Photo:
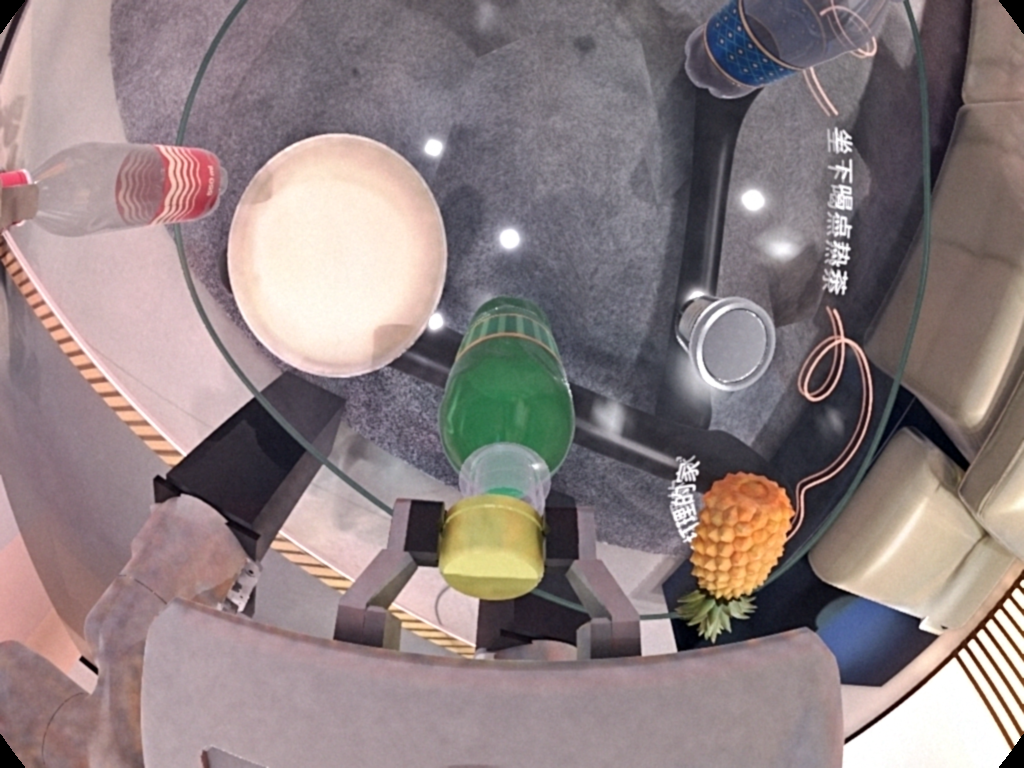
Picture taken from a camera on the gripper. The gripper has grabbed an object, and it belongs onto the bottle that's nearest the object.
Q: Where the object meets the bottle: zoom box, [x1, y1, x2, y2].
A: [420, 460, 580, 620]
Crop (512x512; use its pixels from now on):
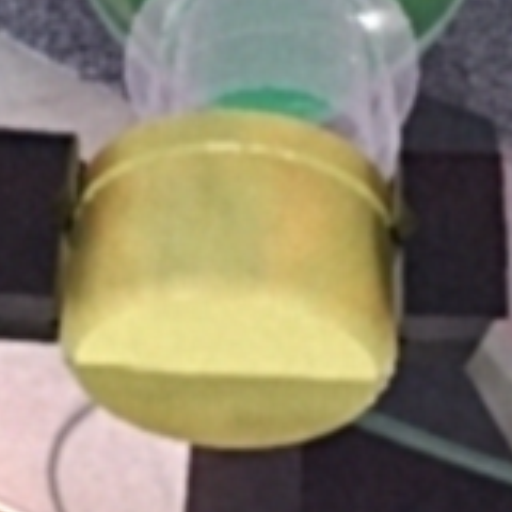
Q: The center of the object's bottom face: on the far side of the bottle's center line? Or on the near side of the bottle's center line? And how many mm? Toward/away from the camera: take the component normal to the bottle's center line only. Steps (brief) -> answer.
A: Leading end at (235, 212), bottle at (268, 172)
Gap along the axis ≈ 6.2 mm
Pushed straight on, it lands at (237, 173)
Its miss has a component of 2.5 px to the far side
Scale that way ≈ 7.44 px/mm
Offset = 2.5 / 7.44 = 0.3 mm
Final answer: far side, 0.3 mm
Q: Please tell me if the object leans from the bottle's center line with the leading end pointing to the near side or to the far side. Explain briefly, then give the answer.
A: If it were straight, the object would be seen about 42° from end-on
It's seen about 53° from end-on
Its rear end leans 53 - 42 = 11° to the far side, so its leading end points to the near side
Final answer: near side
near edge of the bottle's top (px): (273, 70)
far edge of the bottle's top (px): (263, 262)
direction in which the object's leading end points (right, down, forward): [0.02, -0.56, 0.83]
